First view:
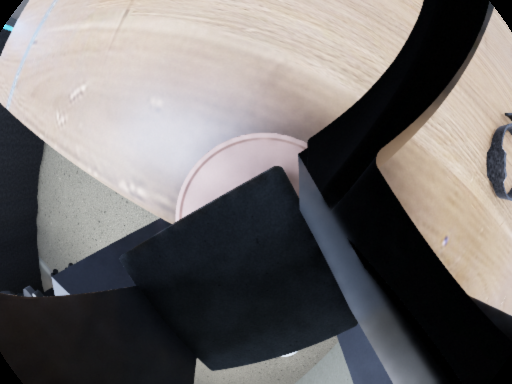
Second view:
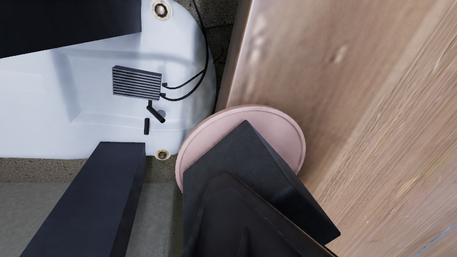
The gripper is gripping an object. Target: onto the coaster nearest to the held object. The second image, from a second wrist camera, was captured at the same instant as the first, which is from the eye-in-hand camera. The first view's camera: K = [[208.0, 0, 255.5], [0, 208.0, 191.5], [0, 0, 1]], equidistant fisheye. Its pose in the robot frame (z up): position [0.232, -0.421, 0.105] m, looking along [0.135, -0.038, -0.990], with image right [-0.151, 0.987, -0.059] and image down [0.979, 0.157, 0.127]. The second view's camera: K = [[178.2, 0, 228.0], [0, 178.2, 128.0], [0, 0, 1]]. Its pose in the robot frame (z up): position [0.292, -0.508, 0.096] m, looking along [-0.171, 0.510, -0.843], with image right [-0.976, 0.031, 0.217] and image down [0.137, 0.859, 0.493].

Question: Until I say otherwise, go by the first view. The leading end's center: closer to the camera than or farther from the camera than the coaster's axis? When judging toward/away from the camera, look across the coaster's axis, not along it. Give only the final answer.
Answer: farther
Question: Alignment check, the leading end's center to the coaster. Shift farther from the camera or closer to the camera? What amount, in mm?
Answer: 4.7 mm closer
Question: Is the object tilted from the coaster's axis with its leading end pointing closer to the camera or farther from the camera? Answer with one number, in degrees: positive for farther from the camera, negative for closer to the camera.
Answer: 0
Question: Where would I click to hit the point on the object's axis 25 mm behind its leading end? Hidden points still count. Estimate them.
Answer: x=246, y=261
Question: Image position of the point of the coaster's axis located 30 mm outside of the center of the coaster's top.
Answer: x=261, y=252
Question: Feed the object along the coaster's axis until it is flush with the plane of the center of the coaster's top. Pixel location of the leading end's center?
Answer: x=253, y=236
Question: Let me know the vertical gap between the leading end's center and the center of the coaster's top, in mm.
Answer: 4.6
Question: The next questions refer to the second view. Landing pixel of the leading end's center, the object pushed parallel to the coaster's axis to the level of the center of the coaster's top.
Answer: x=237, y=163
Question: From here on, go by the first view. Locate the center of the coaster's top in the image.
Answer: x=263, y=228
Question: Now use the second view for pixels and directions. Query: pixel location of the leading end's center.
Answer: x=239, y=168
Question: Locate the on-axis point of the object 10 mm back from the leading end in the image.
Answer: x=243, y=178
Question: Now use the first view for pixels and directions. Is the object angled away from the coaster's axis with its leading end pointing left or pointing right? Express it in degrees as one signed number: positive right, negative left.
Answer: +1
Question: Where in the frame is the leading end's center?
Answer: x=252, y=239
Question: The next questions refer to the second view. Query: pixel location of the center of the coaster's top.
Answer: x=243, y=167
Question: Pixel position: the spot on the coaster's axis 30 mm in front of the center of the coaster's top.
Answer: x=258, y=202
